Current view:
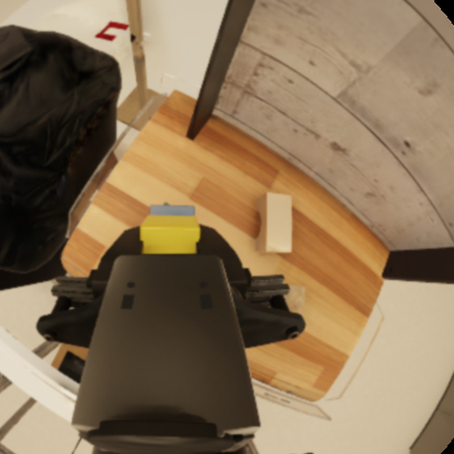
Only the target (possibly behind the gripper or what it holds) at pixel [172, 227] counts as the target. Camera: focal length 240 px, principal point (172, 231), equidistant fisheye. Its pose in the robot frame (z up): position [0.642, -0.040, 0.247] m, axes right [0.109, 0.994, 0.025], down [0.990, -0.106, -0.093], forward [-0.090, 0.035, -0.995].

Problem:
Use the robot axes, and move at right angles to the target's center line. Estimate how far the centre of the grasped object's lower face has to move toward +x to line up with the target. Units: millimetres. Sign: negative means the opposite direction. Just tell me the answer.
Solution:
-8.0
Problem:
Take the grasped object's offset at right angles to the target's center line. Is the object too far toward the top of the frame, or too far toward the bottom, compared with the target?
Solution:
Too far toward the bottom
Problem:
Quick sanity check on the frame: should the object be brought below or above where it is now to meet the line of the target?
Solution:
Above
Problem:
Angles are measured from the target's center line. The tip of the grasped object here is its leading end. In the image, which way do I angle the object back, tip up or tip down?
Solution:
Tip down
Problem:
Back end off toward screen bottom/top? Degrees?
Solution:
Toward screen bottom, 20°
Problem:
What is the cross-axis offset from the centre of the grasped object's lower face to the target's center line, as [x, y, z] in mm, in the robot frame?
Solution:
[-8.0, 1.7, 0.0]
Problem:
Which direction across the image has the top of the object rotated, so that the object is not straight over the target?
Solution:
Left
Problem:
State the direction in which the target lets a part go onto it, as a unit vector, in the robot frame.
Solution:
[0.00, 0.00, -1.00]
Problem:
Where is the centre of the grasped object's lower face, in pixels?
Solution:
(170, 239)
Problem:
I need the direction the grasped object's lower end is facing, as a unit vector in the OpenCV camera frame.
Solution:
[0.03, -0.24, 0.97]
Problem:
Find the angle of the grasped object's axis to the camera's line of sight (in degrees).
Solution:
16°
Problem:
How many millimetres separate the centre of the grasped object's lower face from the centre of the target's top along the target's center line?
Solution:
Can't tell exactly from nearly end-on: roughly 5 to 21 mm. A side view would help.
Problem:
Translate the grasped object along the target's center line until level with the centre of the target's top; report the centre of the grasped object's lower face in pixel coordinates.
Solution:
(170, 240)
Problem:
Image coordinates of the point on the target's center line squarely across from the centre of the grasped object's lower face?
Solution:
(172, 225)
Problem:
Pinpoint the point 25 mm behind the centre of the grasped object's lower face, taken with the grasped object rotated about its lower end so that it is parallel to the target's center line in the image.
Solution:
(171, 236)
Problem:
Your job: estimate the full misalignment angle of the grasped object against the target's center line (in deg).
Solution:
20°
